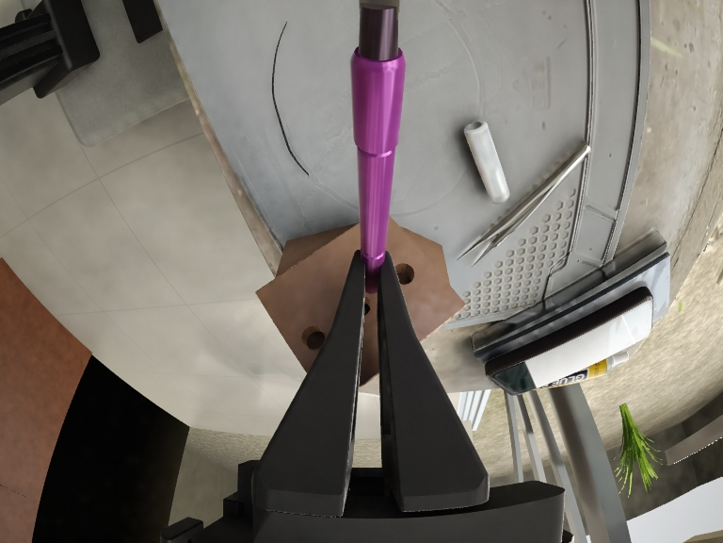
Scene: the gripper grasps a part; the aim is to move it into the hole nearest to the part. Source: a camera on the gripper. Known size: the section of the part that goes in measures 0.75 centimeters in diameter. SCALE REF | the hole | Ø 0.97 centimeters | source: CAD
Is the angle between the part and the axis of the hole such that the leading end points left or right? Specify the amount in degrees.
Left, 1 degree

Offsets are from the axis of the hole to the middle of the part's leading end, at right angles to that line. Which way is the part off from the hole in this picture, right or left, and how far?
Right, 5.4 mm

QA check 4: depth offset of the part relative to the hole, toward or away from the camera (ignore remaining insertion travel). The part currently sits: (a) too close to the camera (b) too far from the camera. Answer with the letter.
b

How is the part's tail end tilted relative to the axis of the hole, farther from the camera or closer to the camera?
Farther

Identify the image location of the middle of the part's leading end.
[371, 287]

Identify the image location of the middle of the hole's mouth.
[359, 305]

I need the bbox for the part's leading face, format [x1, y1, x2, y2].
[362, 278, 380, 295]

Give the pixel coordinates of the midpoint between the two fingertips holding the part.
[372, 257]

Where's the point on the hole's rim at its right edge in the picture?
[371, 304]

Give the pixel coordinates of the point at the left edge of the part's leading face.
[362, 287]

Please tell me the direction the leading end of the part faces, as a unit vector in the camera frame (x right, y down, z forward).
[0.02, 0.41, 0.91]

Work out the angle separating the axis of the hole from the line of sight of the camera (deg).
15 degrees

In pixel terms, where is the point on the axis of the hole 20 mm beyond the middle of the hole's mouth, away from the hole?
[357, 290]

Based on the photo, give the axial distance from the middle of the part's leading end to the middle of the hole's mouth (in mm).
11.4 mm

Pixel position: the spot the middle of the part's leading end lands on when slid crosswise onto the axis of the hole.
[358, 297]

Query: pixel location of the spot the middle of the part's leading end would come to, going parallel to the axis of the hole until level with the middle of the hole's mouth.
[371, 295]
